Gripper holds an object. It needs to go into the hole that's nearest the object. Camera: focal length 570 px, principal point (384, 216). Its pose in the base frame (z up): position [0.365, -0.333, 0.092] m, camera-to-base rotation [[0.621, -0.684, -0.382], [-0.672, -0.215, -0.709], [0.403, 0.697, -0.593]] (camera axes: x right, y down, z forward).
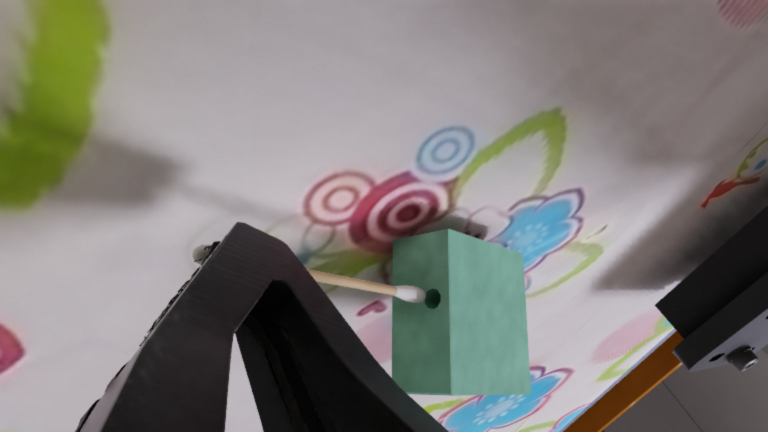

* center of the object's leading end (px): (423, 296)
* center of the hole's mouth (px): (432, 298)
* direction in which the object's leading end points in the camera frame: [0.66, 0.22, 0.72]
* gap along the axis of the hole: 0 mm
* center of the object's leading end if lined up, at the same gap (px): (432, 298)
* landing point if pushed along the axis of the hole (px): (424, 296)

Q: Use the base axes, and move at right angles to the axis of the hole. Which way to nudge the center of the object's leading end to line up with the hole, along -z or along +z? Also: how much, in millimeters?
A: 2 mm +z

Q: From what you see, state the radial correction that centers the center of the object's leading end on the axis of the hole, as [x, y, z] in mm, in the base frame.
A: [1.8, 0.0, 2.2]

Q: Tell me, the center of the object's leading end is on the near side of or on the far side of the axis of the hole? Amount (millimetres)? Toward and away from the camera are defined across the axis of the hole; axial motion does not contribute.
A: 3 mm to the far side

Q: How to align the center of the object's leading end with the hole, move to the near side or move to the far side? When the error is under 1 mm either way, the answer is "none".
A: near side

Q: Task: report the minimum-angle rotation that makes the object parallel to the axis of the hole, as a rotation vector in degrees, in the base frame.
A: [0, 0, 1]
